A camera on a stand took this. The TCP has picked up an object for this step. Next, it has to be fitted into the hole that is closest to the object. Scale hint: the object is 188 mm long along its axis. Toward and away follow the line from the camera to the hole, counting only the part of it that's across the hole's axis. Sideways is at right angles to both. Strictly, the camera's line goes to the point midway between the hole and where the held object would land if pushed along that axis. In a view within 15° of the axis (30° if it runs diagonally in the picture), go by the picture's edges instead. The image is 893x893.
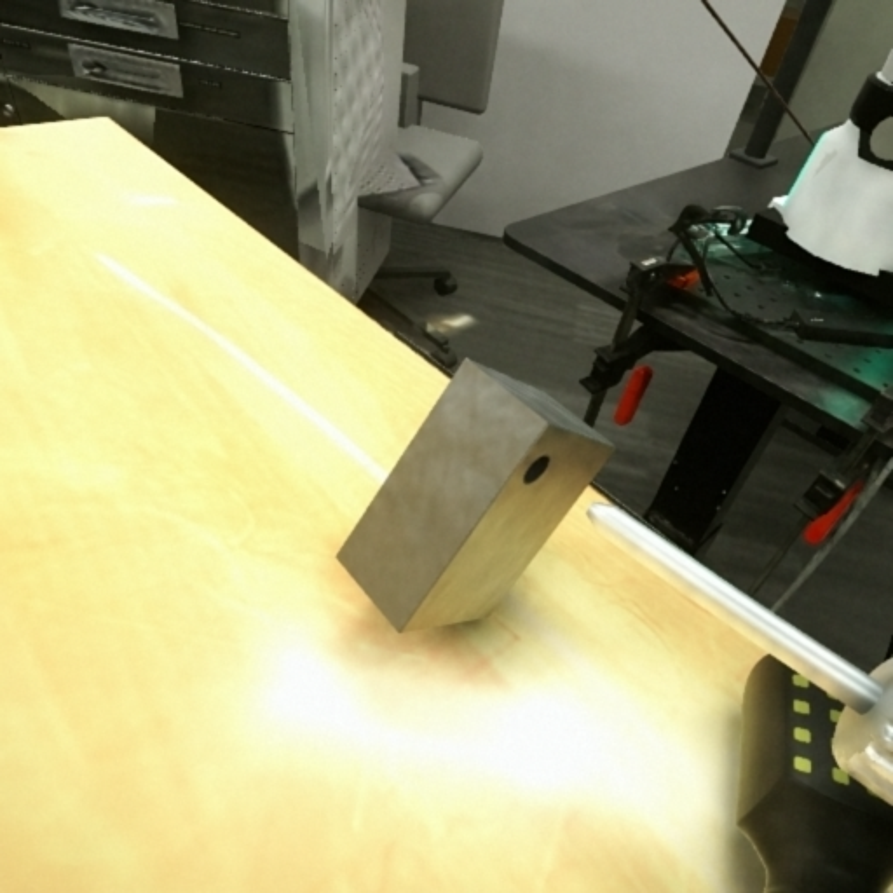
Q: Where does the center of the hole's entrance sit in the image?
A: (536, 469)

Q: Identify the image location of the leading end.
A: (589, 507)

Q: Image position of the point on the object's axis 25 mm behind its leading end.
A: (701, 585)

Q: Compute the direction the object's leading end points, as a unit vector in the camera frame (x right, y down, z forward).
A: [-0.75, -0.55, 0.36]

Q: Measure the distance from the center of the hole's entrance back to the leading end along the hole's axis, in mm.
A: 15.4

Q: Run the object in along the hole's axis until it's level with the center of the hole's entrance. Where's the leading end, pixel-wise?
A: (535, 461)

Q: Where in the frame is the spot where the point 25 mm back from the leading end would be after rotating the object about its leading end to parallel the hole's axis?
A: (692, 593)

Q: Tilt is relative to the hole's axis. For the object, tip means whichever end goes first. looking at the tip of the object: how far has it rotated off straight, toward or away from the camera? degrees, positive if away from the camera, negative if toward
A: -9.6°

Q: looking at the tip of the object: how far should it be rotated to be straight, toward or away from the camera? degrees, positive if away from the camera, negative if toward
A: +9.6°

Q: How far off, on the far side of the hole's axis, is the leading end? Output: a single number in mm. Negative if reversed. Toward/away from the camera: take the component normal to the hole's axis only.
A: -3.1

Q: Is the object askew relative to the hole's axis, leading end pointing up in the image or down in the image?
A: down
